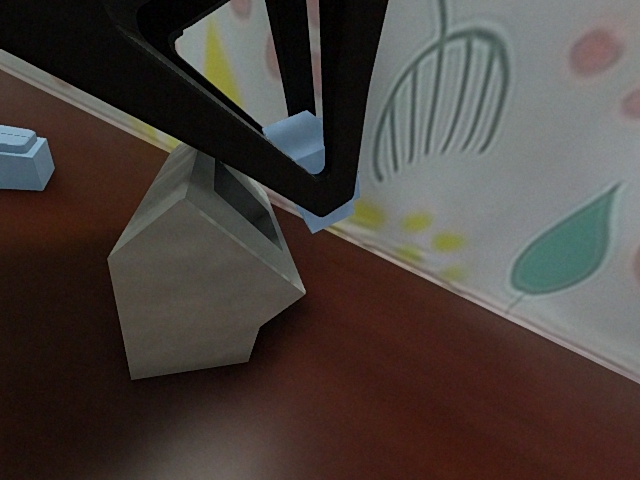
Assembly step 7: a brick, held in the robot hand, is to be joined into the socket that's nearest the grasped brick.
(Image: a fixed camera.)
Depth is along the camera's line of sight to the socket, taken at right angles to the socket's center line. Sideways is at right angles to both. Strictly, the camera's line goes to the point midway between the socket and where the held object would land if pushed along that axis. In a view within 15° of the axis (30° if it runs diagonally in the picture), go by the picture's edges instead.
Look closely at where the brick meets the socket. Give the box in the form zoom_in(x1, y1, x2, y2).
zoom_in(170, 60, 410, 300)
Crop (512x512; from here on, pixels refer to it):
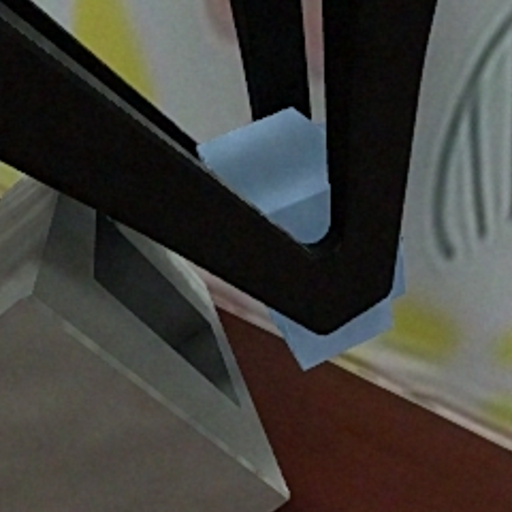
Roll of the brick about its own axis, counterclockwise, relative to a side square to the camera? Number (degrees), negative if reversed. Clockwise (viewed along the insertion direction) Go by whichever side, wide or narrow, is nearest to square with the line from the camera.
32
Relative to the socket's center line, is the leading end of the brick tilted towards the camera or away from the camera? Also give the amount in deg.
Towards, 7°
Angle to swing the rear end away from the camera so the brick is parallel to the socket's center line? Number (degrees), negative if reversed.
-7
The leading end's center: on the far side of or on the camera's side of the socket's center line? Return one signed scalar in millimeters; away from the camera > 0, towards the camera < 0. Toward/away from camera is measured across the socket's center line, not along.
1
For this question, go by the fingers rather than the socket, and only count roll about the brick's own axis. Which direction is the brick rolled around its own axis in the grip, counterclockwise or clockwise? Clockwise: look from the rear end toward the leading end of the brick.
Counterclockwise
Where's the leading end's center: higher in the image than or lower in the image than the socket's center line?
Lower
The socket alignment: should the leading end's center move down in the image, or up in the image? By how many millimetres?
Up, 2 mm
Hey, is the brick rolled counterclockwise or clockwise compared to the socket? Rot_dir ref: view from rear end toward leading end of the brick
Counterclockwise
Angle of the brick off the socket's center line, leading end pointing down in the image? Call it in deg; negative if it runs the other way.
-13
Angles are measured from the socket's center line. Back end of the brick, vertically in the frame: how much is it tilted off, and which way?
13°, down
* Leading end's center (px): [250, 261]
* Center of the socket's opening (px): [168, 307]
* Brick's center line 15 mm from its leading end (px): [324, 228]
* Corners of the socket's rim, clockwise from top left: [96, 206], [210, 323], [242, 410], [93, 278]
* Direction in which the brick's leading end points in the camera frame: [-0.89, 0.44, -0.11]
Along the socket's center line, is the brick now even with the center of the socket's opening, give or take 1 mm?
No
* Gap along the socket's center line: 17 mm
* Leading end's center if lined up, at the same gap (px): [241, 250]
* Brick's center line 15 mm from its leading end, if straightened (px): [316, 209]
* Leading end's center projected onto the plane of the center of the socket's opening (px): [178, 316]
